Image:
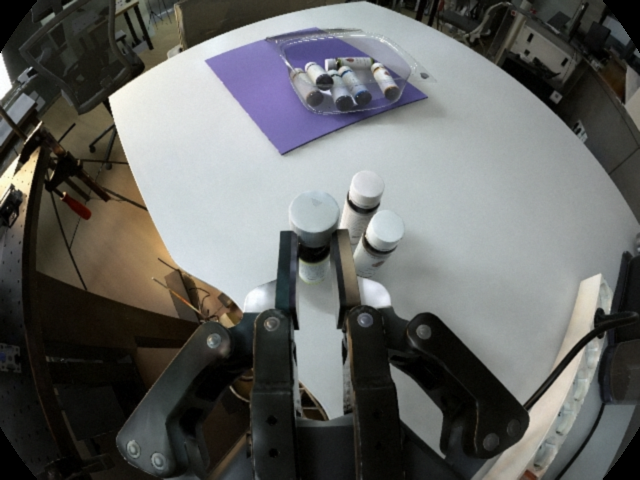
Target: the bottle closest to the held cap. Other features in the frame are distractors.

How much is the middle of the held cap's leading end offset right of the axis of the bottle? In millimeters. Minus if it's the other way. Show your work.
Lower end at [313, 226], bottle at [313, 238]
Gap along the axis ≈ 31.5 mm
Pushed straight on, it lands at [313, 250]
Its miss has a component of 0.6 px right
Scale that way ≈ 1.75 px/mm
Offset = 0.6 / 1.75 = 0.3 mm
=> 0.3

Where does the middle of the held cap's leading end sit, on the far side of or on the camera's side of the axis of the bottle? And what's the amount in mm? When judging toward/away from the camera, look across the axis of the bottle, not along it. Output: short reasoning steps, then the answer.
Lower end at [313, 226], bottle at [313, 238]
Gap along the axis ≈ 31.5 mm
Pushed straight on, it lands at [313, 250]
Its miss has a component of 11.5 px towards the camera
Scale that way ≈ 1.63 px/mm
Offset = 11.5 / 1.63 = 7.1 mm
=> Camera's side, 7.1 mm
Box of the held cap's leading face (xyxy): [290, 206, 337, 247]
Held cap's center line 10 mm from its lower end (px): [314, 214]
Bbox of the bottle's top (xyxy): [299, 226, 326, 251]
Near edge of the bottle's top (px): [312, 252]
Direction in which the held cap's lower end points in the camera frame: [-0.03, 0.44, 0.90]
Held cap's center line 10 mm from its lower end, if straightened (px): [313, 215]
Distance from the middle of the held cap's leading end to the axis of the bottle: 7.1 mm
